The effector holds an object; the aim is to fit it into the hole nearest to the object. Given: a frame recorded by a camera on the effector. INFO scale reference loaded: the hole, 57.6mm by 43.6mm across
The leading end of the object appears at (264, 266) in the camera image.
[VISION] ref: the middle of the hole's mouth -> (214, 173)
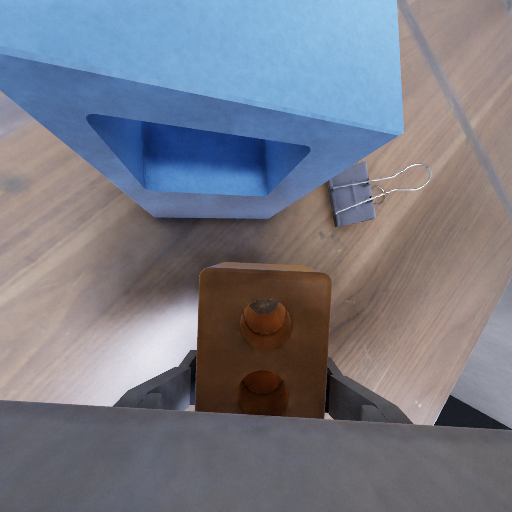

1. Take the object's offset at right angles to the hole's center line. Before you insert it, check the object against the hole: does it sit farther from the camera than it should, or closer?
Farther
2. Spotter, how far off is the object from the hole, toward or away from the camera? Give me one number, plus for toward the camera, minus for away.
-21.0 mm
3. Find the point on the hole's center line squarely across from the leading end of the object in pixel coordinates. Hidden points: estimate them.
(219, 272)
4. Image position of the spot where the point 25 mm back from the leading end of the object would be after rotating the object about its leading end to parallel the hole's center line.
(266, 315)
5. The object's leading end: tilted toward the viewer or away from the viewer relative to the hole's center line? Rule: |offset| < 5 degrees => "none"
none
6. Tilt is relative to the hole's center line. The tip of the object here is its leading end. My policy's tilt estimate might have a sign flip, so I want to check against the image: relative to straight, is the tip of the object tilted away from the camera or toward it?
The tip is tilted toward the camera.
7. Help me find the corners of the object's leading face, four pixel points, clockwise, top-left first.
(200, 267), (221, 261), (305, 265), (332, 273)
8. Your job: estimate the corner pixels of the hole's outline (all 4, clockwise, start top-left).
(78, 111), (315, 147), (266, 196), (146, 190)
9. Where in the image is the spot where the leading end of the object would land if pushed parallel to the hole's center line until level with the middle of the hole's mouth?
(260, 192)
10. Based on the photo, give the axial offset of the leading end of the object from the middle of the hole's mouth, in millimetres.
37.4
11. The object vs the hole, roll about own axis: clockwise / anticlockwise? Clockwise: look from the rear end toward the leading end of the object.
Anticlockwise
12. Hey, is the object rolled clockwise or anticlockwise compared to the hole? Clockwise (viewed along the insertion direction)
Anticlockwise
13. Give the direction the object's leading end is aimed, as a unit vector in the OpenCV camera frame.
[0.04, -1.00, -0.03]
